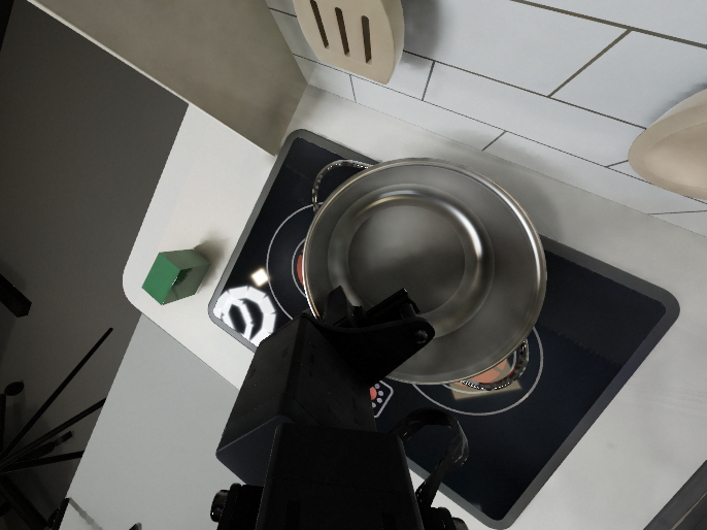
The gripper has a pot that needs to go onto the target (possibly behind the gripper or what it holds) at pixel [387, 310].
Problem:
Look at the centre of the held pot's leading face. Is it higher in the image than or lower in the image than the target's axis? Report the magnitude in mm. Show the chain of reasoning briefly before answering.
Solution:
Leading end at (402, 260), target at (387, 310)
Gap along the axis ≈ 2.0 mm
Pushed straight on, it lands at (402, 260)
Its miss has a component of 51.6 px up in the image
Scale that way ≈ 1.33 px/mm
Offset = 51.6 / 1.33 = 38.8 mm
Answer: Higher, 38.8 mm

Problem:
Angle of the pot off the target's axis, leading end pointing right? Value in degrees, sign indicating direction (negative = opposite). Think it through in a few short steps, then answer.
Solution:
Leading end at (402, 260)
50 mm back along its center line: (408, 270)
If it were straight, that would be at (408, 271)
The difference has a component of 0.2 px left
At about 1.96 px/mm, that's 0.2 / 1.96 = 0.1 mm
Its tail end leans asin(0.1 / 50) = 0° that way
Answer: 0

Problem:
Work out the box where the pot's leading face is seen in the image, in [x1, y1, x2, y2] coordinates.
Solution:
[338, 195, 476, 325]

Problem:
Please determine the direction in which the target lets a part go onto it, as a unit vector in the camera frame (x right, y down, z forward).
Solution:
[0.28, -0.02, 0.96]

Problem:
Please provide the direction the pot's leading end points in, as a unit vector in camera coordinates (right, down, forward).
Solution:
[0.28, 0.00, 0.96]

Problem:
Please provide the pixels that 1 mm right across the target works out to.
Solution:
1.4

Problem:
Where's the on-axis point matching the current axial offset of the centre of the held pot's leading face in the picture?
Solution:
(387, 311)
